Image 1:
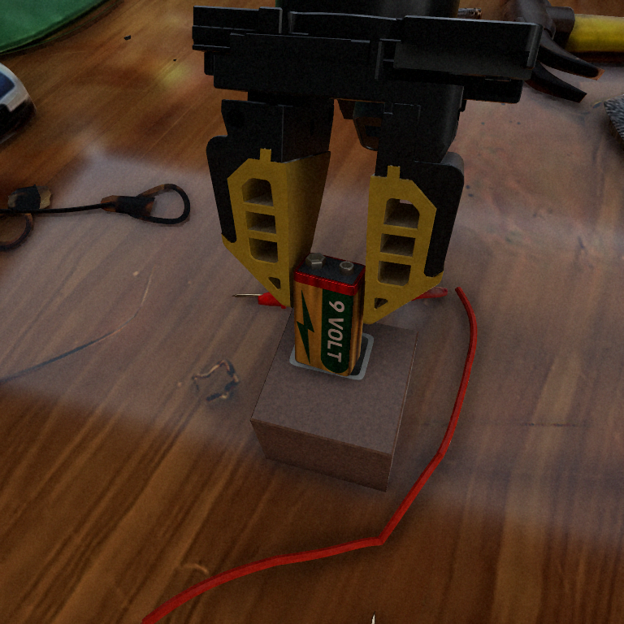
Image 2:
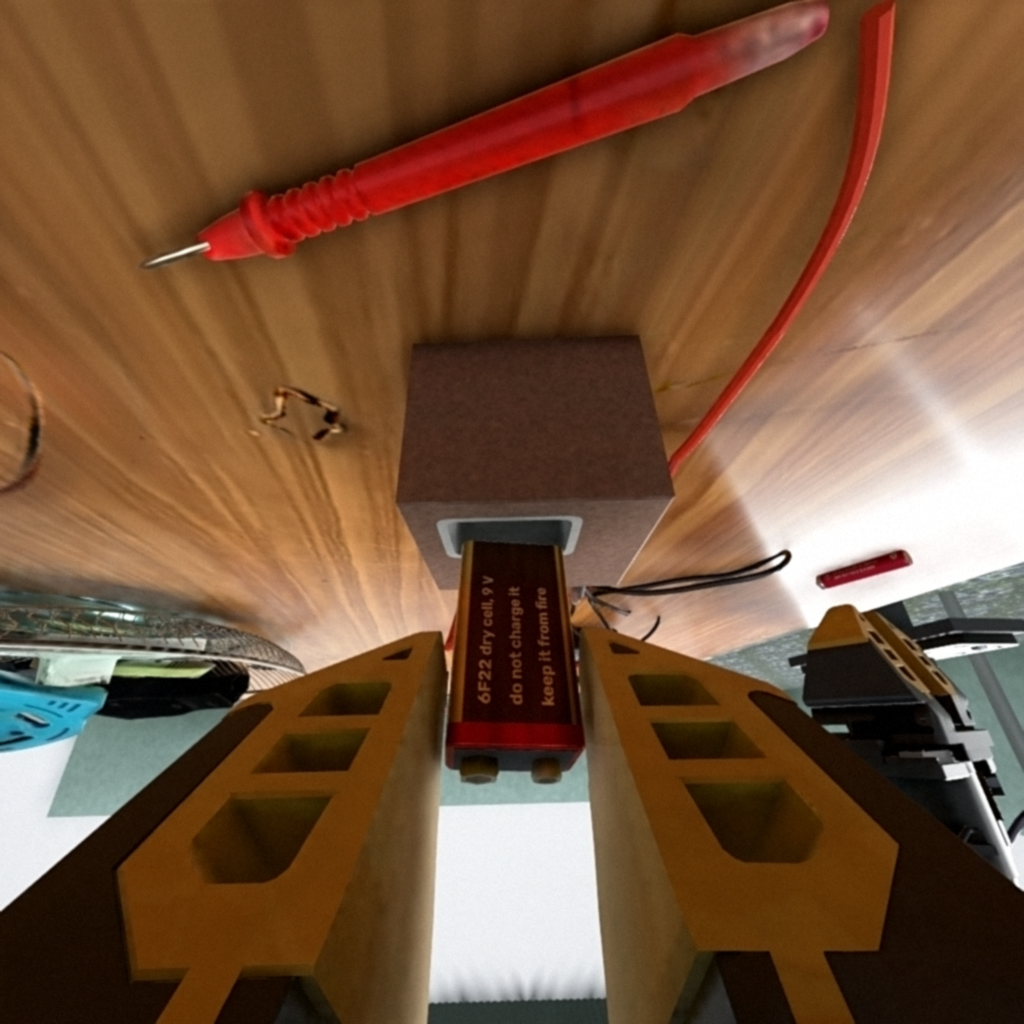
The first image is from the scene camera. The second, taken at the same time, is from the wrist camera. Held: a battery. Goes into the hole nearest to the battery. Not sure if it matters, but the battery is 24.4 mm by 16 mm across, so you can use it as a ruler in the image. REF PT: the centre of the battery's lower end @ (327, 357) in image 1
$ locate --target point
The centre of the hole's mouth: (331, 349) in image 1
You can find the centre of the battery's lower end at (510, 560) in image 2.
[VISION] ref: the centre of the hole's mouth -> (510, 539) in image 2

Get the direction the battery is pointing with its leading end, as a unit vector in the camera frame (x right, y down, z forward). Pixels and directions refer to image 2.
[-0.01, -0.72, 0.70]

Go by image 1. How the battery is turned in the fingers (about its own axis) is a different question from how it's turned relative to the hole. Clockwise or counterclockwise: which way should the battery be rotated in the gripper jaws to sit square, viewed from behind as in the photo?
Counterclockwise

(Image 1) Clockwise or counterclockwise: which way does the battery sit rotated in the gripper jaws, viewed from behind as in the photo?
Clockwise

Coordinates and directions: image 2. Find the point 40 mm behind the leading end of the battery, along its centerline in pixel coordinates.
(512, 729)

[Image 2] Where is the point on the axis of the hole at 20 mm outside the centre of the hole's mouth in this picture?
(512, 621)

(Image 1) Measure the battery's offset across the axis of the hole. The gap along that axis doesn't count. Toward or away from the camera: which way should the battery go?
Away from the camera

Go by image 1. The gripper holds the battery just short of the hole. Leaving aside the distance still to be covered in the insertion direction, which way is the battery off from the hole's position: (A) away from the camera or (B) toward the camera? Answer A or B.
B

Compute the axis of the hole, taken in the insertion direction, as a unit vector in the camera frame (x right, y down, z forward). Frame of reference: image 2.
[-0.03, -0.89, 0.46]

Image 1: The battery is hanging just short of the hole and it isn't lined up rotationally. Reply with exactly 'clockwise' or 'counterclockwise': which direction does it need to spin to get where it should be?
counterclockwise

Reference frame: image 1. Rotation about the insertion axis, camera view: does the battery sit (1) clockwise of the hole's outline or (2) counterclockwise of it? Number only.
1

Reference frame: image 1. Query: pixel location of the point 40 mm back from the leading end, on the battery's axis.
(330, 280)

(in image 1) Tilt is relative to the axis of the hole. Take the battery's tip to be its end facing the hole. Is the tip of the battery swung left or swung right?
It's swung left.

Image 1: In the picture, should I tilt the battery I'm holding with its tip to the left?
No

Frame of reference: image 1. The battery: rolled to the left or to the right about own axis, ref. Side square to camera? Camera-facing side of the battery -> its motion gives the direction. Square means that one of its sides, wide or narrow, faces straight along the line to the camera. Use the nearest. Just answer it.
Left

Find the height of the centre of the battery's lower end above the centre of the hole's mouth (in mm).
3.3 mm

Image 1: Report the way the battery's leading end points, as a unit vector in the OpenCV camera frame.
[-0.01, 0.78, 0.63]

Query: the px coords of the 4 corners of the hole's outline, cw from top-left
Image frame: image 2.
(445, 522), (573, 518), (564, 553), (456, 556)

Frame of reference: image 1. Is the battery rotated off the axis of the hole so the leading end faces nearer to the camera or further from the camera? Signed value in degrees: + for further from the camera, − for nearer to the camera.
-16

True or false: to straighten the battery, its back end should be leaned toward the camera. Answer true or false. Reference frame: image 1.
true

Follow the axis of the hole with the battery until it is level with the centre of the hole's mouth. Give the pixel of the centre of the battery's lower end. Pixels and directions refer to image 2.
(510, 548)

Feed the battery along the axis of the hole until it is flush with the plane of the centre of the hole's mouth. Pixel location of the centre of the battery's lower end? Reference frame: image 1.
(328, 361)

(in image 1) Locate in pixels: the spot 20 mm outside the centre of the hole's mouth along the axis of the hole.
(330, 324)

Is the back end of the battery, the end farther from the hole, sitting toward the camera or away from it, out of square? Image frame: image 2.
Toward the camera
